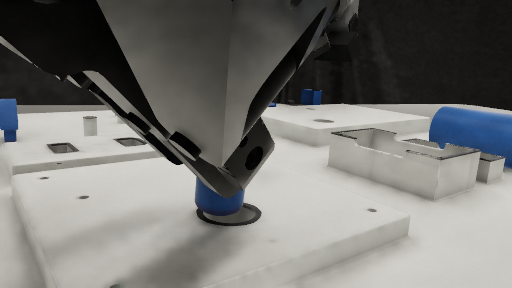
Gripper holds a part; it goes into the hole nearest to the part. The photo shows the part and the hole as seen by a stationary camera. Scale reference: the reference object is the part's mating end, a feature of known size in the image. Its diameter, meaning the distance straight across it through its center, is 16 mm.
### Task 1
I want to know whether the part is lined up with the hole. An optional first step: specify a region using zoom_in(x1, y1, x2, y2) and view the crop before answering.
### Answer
zoom_in(140, 140, 280, 280)
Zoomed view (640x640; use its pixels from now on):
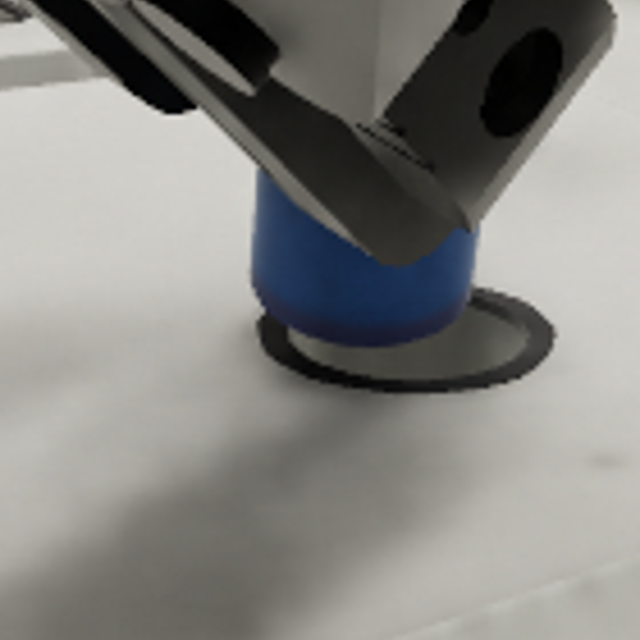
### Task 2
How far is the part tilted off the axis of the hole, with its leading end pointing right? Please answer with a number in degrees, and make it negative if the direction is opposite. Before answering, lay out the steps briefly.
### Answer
Leading end at (360,282)
10 mm back along its center line: (373,165)
If it were straight, that would be at (364,148)
The difference has a component of 9.4 px right
At about 14.34 px/mm, that's 9.4 / 14.34 = 0.7 mm
Its back end leans asin(0.7 / 10) = 4° that way, so its leading end points left
Answer: -4
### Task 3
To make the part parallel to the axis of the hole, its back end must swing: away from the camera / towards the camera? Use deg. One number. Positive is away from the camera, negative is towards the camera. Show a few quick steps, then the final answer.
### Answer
If it were straight, the part would be seen about 69° from end-on
It's seen about 54° from end-on
Its back end leans 69 - 54 = 15° towards the camera, so its leading end points away from the camera
Answer: 15
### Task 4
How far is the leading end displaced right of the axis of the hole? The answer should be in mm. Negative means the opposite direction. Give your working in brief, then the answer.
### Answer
Leading end at (360,282), hole at (409,330)
Gap along the axis ≈ 4.2 mm
Pushed straight in, it lands at (359,336)
Its miss has a component of 50.0 px left
Scale that way ≈ 13.77 px/mm
Offset = 50.0 / 13.77 = 3.6 mm
Answer: -3.6
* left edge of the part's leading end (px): (248,273)
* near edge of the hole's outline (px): (409,380)
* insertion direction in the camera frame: [-0.05, 0.98, 0.22]
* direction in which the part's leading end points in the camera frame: [-0.13, 0.88, 0.46]
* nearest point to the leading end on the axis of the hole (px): (411,276)
